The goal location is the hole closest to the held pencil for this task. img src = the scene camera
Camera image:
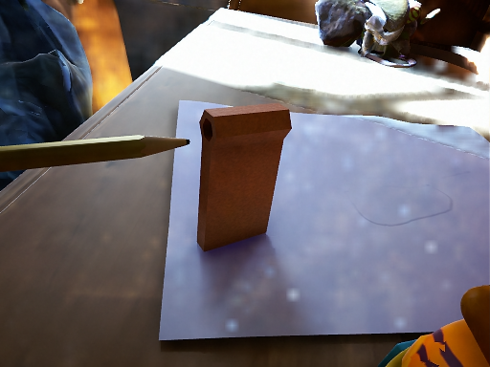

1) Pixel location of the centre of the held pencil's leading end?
(190, 141)
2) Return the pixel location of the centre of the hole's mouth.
(207, 129)
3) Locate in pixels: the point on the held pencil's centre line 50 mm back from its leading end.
(28, 156)
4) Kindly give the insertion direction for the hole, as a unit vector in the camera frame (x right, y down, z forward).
[0.86, -0.18, 0.49]
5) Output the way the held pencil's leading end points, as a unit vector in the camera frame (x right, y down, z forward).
[0.93, -0.13, 0.34]
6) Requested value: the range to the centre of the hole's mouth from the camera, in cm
13.2 cm
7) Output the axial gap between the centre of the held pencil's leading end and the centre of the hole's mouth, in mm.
8.2 mm
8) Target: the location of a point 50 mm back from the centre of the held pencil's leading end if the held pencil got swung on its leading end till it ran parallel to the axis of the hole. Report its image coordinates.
(26, 162)
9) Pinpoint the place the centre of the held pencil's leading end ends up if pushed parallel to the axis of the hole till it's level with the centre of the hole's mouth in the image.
(211, 138)
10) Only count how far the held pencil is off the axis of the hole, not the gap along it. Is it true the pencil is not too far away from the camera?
Yes
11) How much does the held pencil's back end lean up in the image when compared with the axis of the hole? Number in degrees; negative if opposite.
+2
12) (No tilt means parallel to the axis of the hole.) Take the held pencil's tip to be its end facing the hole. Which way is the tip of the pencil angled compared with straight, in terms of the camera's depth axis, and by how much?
Toward the camera, 10°
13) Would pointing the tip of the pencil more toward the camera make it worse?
Yes
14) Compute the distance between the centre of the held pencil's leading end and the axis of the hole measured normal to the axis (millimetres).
3.9 mm
